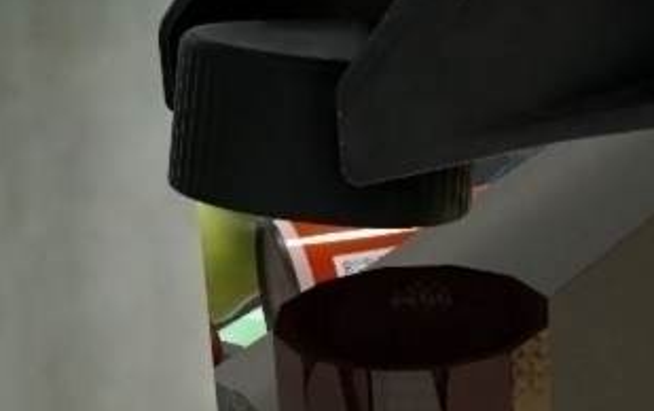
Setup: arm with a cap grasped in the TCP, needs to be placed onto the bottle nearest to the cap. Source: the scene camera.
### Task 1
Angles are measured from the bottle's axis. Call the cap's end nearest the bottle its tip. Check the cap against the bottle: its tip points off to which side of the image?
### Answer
Left

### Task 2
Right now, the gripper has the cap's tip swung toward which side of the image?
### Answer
Left

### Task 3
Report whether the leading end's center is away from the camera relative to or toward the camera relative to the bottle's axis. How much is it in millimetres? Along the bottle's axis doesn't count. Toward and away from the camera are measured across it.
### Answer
away, 15 mm

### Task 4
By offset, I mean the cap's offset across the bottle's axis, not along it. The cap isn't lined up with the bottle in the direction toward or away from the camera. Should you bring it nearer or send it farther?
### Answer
Nearer

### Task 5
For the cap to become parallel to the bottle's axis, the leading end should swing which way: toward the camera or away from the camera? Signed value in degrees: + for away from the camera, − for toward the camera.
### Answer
6
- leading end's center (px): (317, 197)
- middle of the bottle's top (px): (411, 315)
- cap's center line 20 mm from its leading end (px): (331, 40)
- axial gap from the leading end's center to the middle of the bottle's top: 11 mm
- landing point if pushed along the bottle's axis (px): (322, 276)
